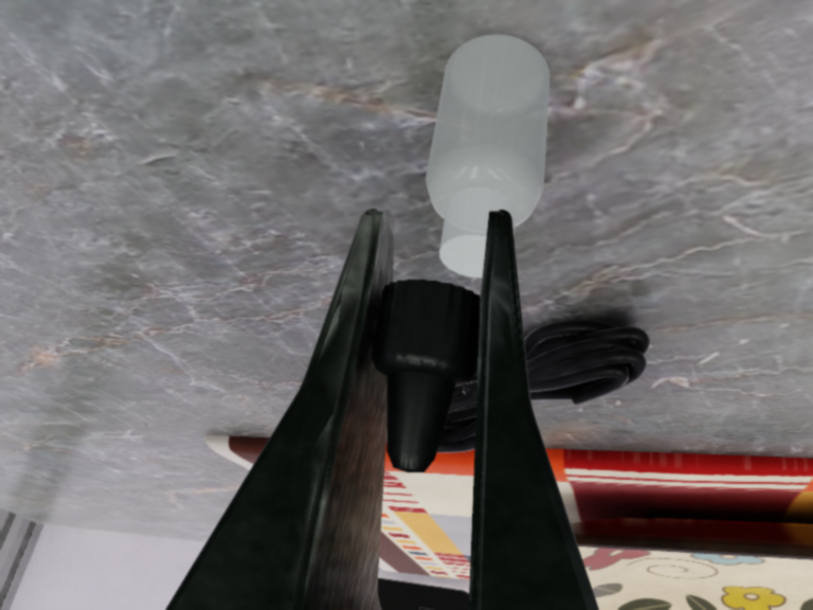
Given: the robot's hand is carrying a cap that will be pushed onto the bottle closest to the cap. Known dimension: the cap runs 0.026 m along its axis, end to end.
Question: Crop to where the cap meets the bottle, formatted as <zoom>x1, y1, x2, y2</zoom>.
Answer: <zoom>180, 100, 580, 500</zoom>
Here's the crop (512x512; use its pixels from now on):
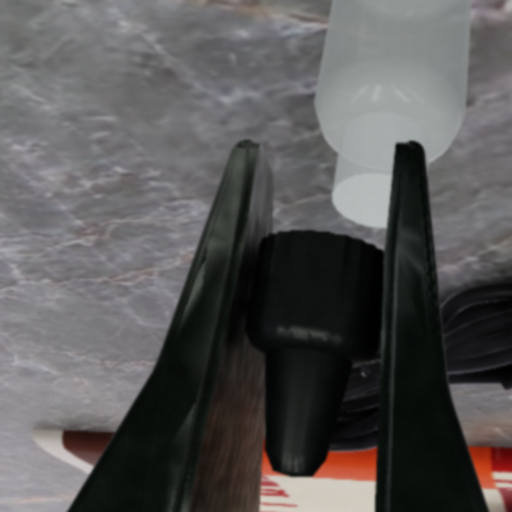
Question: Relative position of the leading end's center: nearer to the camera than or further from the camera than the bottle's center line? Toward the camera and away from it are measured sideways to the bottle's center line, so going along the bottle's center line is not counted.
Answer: Nearer
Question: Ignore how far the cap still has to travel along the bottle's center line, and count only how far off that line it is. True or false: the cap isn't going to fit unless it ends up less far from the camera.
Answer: False
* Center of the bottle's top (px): (378, 201)
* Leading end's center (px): (324, 252)
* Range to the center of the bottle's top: 11.3 cm
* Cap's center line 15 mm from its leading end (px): (306, 378)
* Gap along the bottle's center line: 10.3 mm
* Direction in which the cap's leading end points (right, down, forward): [0.14, -0.95, 0.29]
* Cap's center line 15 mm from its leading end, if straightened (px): (306, 368)
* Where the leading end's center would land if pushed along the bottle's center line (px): (334, 181)
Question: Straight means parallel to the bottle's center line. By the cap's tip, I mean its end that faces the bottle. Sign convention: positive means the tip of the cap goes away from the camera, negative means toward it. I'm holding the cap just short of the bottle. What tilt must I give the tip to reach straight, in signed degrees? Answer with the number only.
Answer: 14.2
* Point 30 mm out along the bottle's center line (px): (352, 426)
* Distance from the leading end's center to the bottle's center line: 6.4 mm
